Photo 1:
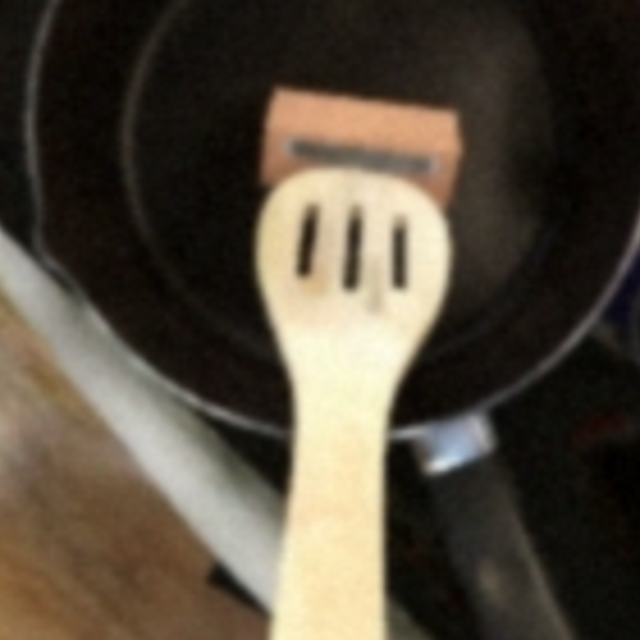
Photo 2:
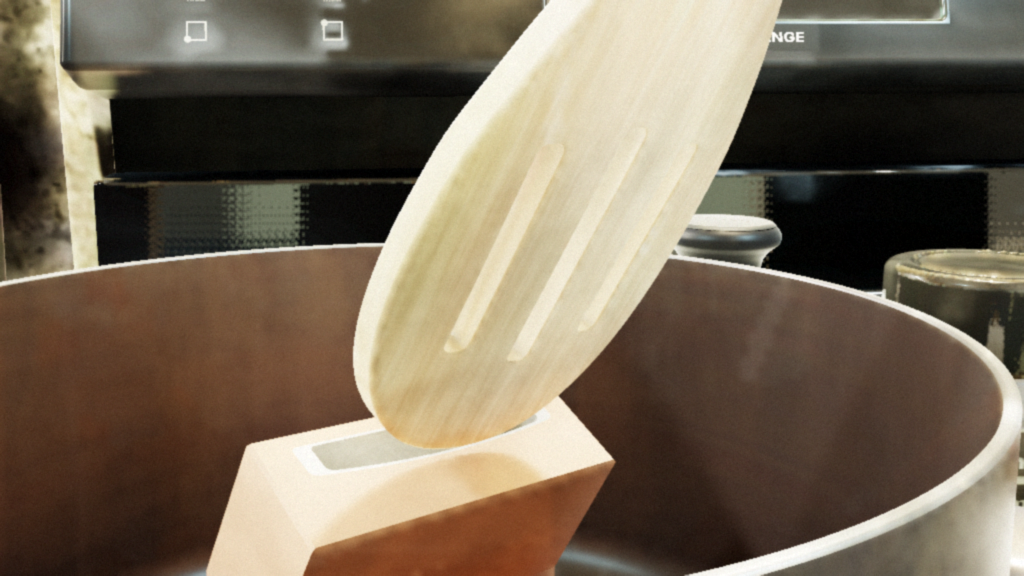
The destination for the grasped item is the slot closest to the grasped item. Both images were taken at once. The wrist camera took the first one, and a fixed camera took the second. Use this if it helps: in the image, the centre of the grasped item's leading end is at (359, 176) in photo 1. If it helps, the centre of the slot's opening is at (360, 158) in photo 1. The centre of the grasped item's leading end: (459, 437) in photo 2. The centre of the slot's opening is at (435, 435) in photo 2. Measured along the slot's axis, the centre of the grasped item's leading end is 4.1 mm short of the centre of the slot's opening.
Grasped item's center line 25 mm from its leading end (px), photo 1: (356, 215)
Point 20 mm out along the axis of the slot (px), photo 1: (358, 187)
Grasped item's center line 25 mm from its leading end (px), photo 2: (511, 327)
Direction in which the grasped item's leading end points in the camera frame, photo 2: [-0.36, 0.78, 0.52]
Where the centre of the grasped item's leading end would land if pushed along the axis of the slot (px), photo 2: (451, 454)
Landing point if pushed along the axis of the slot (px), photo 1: (359, 170)

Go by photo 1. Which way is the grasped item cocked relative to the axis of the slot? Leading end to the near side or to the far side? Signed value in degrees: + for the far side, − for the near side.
0

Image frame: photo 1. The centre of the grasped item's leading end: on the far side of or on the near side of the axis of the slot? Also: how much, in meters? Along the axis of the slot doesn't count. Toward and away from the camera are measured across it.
0.0047 m to the far side

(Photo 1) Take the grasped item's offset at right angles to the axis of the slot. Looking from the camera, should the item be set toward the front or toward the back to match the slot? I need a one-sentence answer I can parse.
It should be set toward the front.

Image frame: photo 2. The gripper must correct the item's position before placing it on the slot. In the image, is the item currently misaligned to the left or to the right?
To the right

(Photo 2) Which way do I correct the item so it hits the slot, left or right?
left
